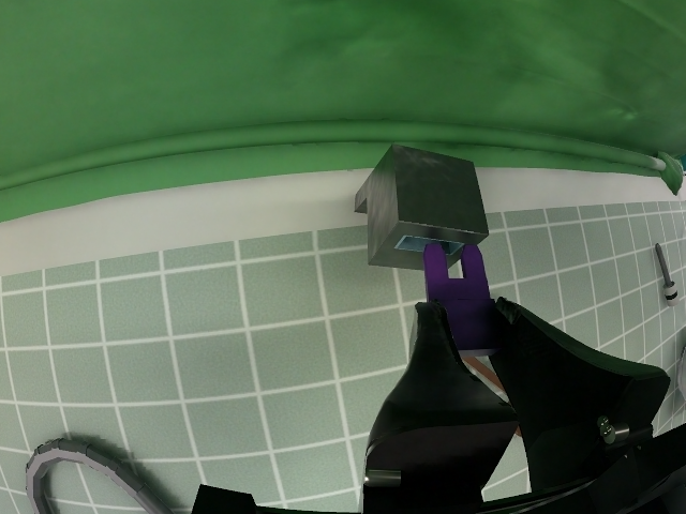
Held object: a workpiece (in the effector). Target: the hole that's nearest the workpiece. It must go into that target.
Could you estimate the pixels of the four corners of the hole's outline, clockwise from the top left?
[406, 236], [462, 243], [449, 254], [396, 248]

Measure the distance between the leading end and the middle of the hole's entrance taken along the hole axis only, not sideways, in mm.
2

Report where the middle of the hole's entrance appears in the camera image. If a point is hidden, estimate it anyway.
[429, 245]

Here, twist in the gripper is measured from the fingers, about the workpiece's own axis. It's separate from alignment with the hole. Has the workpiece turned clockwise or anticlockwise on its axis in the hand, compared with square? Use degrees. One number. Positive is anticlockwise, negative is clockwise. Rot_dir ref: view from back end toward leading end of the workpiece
1.6

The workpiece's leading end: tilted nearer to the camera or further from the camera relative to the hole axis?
Further

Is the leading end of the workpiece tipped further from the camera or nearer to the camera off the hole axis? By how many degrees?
5.8 degrees further

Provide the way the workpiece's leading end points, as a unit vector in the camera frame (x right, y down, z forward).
[0.03, -0.86, 0.51]

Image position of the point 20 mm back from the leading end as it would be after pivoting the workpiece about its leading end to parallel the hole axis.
[456, 290]

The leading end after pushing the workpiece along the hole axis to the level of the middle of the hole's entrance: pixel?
[450, 241]

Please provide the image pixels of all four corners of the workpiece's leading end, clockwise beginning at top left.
[425, 242], [478, 243], [475, 248], [423, 247]

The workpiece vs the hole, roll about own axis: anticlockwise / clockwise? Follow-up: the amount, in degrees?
12.4 degrees anticlockwise

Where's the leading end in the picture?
[451, 245]
